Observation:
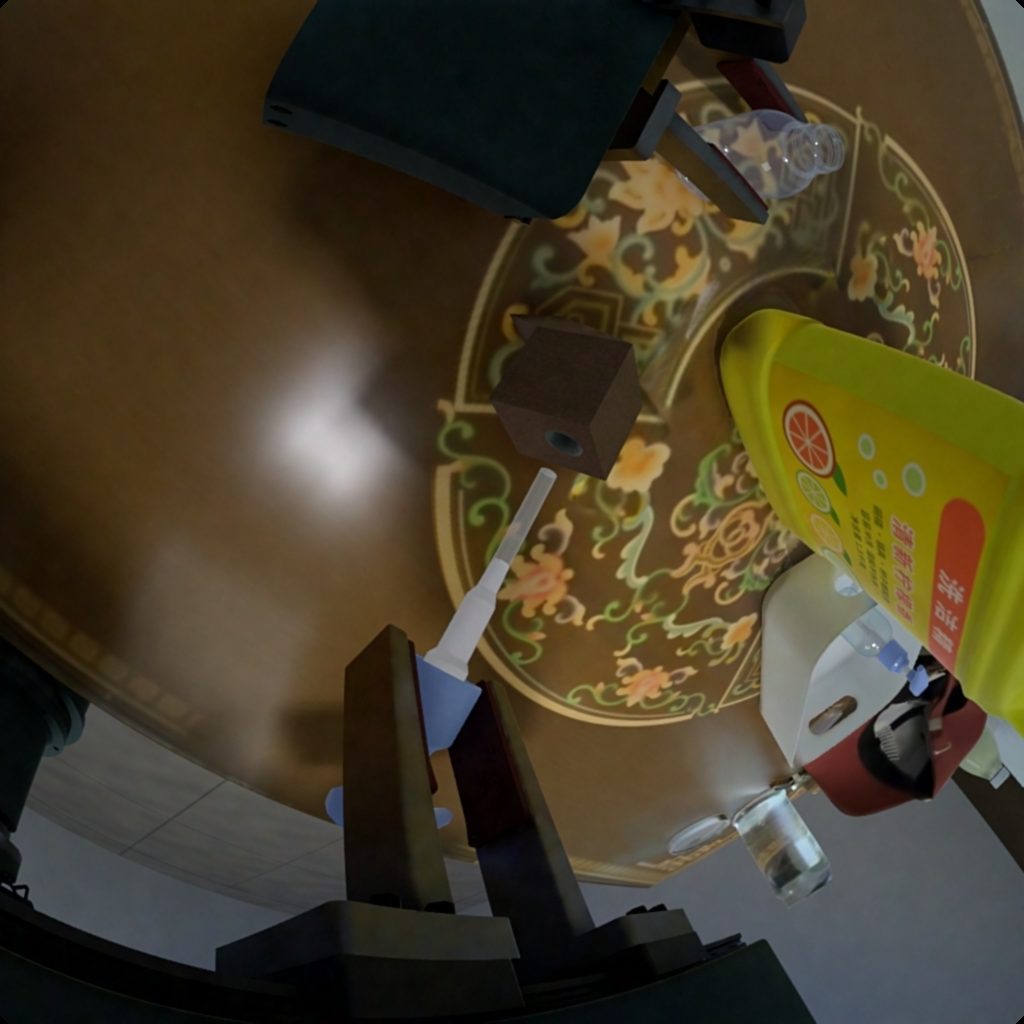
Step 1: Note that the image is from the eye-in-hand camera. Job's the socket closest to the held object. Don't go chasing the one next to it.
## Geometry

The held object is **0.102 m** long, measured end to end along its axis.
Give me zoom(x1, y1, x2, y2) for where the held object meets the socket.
zoom(480, 360, 680, 560)
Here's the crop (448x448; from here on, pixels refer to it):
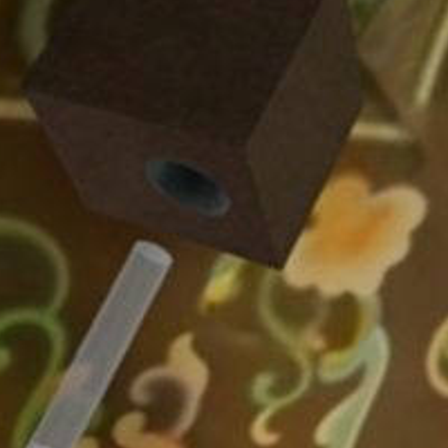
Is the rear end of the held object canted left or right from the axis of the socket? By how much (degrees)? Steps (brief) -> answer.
Leading end at (153,253)
20 mm back along its center line: (77,398)
If it were straight, that would be at (72,397)
The difference has a component of 4.0 px right
At about 8.9 px/mm, that's 4.0 / 8.9 = 0.4 mm
Its rear end leans asin(0.4 / 20) = 1° that way, so its leading end points left
Final answer: right, 1 degree
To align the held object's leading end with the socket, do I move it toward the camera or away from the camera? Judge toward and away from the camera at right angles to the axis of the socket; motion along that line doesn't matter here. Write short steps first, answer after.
Leading end at (153,253), socket at (186,186)
Gap along the axis ≈ 14.1 mm
Pushed straight in, it lands at (205,159)
Its miss has a component of 32.2 px toward the camera
Scale that way ≈ 3.49 px/mm
Offset = 32.2 / 3.49 = 9.2 mm
Final answer: away
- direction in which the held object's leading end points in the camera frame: [0.45, -0.84, 0.31]
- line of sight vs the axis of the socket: 64 degrees
